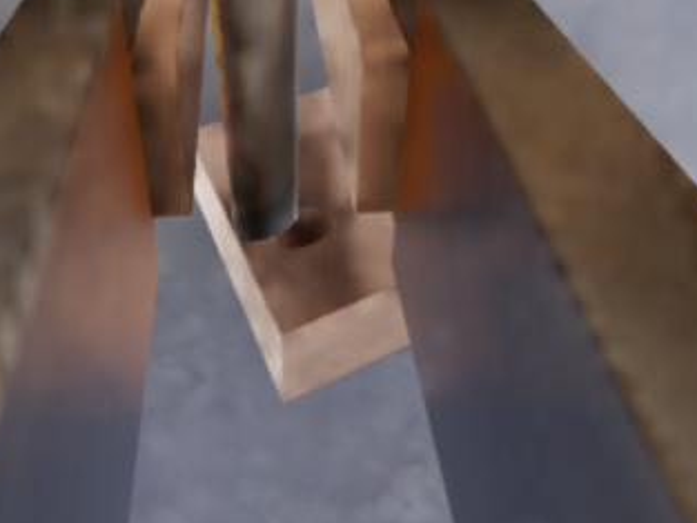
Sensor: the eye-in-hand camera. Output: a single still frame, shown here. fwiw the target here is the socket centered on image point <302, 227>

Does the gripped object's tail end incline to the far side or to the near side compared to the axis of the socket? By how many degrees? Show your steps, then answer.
If it were straight, the gripped object would be seen about 39° from end-on
It's seen about 42° from end-on
Its tail end leans 42 - 39 = 3° to the far side, so its leading end points to the near side
Final answer: far side, 3 deg
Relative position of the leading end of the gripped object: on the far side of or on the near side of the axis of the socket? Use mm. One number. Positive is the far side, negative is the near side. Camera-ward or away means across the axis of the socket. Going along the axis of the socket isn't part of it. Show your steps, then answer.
Leading end at (266, 229), socket at (302, 227)
Gap along the axis ≈ 18.8 mm
Pushed straight in, it lands at (269, 303)
Its miss has a component of 76.8 px to the near side
Scale that way ≈ 4.88 px/mm
Offset = 76.8 / 4.88 = 15.7 mm
Final answer: -15.7
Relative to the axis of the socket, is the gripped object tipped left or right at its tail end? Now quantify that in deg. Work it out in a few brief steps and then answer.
Leading end at (266, 229)
30 mm back along its center line: (260, 77)
If it were straight, that would be at (259, 84)
The difference has a component of 0.9 px right
At about 6.95 px/mm, that's 0.9 / 6.95 = 0.1 mm
Its tail end leans asin(0.1 / 30) = 0° that way
Final answer: 0 deg
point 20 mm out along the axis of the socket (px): (301, 151)
